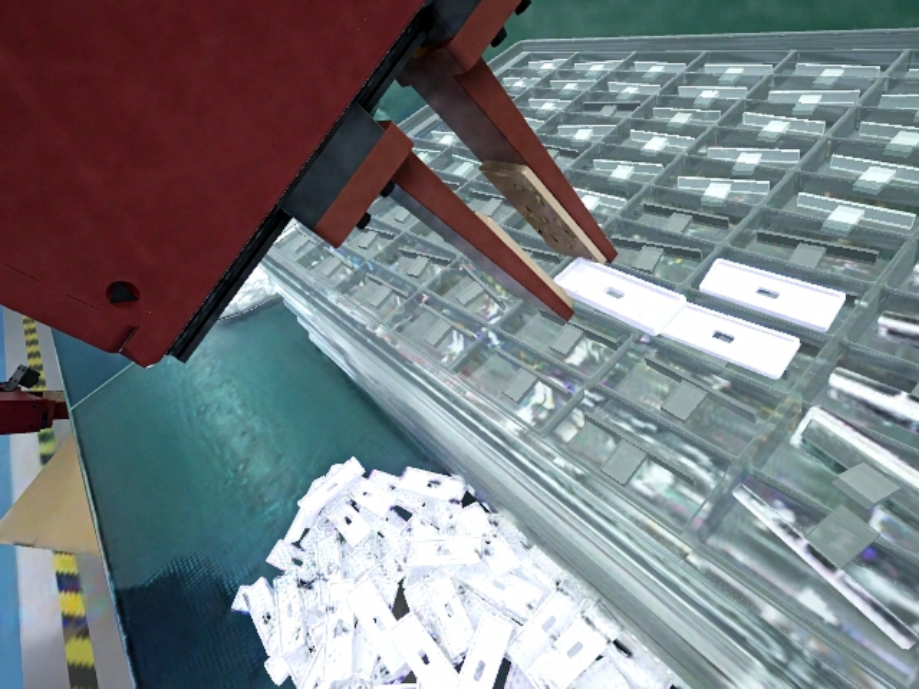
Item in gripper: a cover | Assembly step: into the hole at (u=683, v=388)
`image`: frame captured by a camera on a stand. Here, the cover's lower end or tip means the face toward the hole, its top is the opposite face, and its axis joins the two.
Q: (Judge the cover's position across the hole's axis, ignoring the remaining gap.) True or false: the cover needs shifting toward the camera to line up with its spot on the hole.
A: True
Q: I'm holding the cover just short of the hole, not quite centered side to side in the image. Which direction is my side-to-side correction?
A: Rightward.
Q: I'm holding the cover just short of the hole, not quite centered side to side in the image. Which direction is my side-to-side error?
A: Leftward.
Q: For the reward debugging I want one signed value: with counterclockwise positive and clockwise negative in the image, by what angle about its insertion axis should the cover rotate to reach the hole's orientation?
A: 5°
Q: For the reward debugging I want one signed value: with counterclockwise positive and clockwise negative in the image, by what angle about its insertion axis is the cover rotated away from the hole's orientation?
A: -5°
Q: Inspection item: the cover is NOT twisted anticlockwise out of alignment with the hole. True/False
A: True
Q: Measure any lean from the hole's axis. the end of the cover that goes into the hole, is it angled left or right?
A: right
